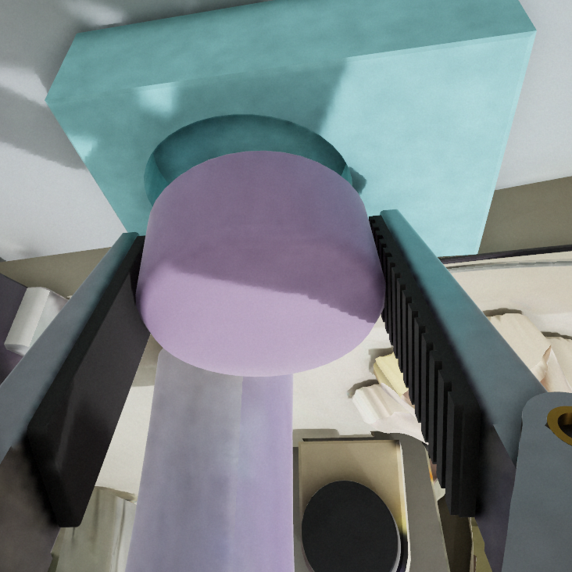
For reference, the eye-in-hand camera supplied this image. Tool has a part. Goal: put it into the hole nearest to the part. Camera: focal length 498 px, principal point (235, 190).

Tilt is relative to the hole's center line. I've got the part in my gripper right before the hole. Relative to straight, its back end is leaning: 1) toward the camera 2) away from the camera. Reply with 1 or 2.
1

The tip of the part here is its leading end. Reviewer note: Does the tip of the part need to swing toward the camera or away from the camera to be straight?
The tip needs to swing 6° toward the camera.

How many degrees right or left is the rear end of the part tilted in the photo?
4° right.

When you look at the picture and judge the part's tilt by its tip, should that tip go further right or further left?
The tip should go further right.
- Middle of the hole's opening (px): (246, 193)
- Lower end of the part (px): (257, 232)
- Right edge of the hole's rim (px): (350, 198)
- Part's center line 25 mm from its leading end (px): (260, 315)
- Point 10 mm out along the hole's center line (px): (245, 222)
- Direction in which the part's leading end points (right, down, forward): [0.00, -0.68, 0.73]
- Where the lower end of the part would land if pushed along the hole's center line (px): (258, 194)
